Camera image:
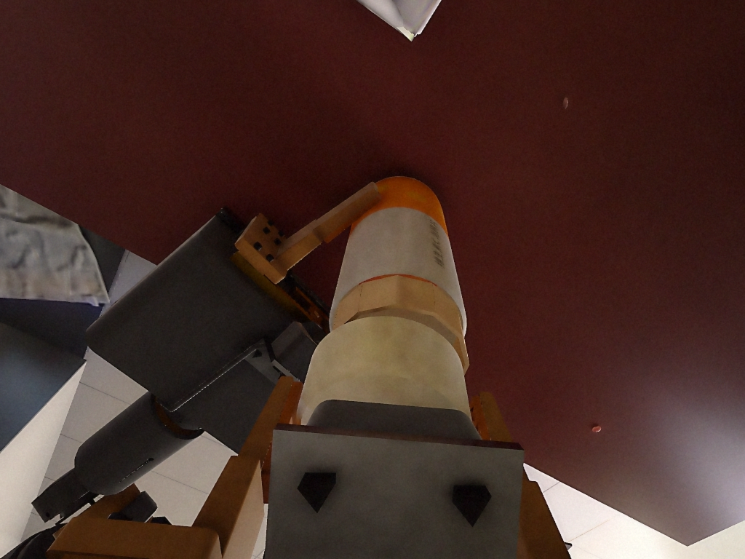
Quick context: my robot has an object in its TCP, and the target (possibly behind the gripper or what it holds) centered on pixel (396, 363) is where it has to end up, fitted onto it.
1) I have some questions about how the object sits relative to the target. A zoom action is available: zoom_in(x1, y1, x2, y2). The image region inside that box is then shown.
zoom_in(210, 170, 510, 470)
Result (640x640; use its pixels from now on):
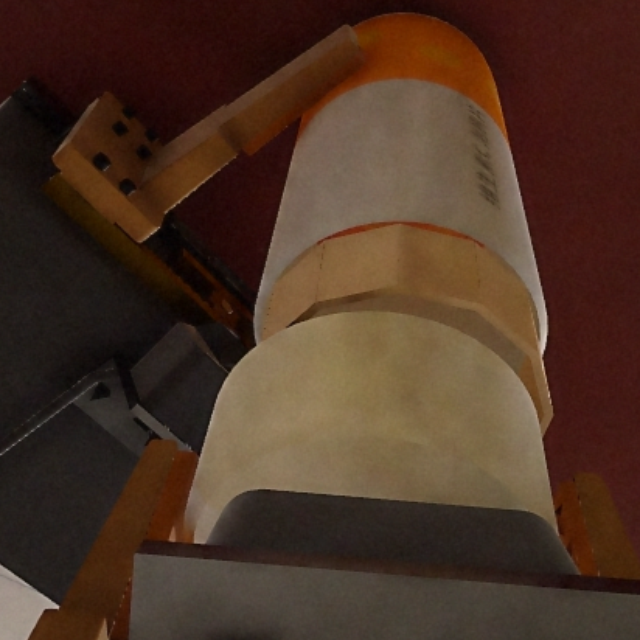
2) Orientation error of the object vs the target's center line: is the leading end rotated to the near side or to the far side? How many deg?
far side, 1°
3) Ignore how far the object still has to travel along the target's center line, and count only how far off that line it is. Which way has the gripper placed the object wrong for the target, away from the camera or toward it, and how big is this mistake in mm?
Away from the camera, 5 mm.
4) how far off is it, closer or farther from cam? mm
farther, 5 mm
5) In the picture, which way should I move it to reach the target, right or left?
right
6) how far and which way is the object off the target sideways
4 mm left
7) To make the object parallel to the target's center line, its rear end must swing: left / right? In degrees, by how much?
0°
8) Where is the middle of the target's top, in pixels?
(397, 412)
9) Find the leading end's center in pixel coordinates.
(374, 444)
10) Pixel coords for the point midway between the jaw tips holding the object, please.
(371, 495)
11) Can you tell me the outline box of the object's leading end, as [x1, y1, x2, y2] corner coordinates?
[213, 310, 540, 556]
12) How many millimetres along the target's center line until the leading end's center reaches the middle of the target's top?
2 mm
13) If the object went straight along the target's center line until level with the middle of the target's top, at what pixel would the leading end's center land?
(374, 433)
